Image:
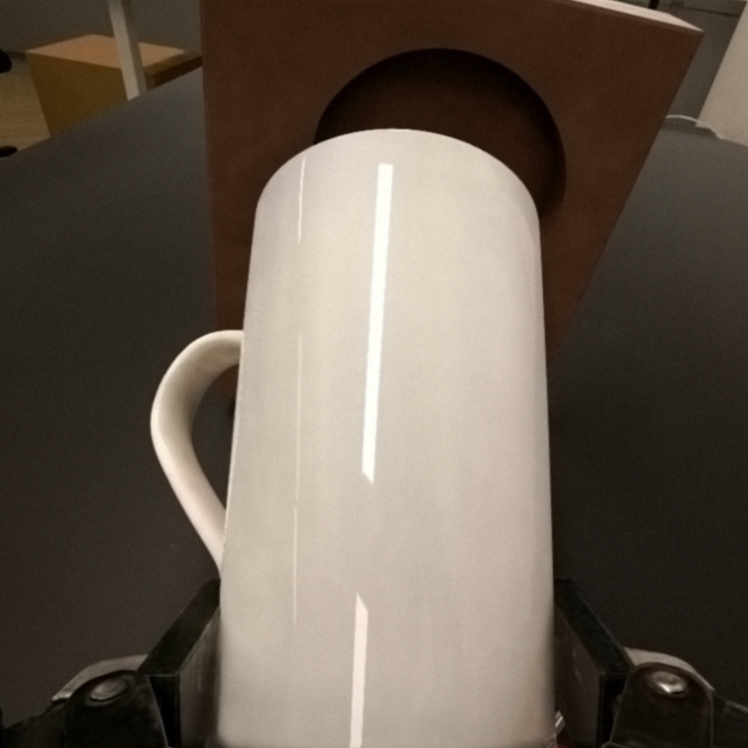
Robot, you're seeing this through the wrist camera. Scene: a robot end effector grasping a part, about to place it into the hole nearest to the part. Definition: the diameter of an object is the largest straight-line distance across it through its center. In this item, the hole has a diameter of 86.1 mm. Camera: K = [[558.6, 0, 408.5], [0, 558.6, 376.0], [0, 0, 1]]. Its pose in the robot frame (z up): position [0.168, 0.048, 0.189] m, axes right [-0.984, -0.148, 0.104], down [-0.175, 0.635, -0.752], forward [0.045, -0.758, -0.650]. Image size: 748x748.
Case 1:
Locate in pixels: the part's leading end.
(397, 242)

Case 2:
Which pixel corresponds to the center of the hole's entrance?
(434, 196)

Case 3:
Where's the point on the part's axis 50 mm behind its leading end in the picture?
(393, 390)

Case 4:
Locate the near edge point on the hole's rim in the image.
(441, 48)

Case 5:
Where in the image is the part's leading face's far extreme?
(397, 317)

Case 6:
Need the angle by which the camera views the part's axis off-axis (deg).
50°

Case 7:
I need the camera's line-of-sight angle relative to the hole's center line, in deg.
23°

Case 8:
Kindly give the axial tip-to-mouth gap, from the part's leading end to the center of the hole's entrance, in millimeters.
23 mm

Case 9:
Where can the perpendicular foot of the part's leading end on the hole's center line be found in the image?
(434, 227)

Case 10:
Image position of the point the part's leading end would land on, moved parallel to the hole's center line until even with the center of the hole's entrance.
(400, 210)

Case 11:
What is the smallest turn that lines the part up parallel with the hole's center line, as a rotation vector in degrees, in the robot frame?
[22, 3, -3]

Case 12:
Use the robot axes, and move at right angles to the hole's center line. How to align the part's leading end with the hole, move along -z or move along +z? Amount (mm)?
+z, 6 mm

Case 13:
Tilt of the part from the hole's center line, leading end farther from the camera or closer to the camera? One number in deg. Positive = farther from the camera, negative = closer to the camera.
-23

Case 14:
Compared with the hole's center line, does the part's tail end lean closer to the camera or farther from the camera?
Farther

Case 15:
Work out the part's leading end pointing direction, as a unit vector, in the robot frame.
[0.17, -0.91, 0.39]

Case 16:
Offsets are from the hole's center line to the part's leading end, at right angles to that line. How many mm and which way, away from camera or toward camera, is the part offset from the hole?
5 mm away from the camera.

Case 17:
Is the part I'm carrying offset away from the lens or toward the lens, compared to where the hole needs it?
It's offset away from the lens.

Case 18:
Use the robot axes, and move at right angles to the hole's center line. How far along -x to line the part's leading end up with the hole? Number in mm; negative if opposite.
11
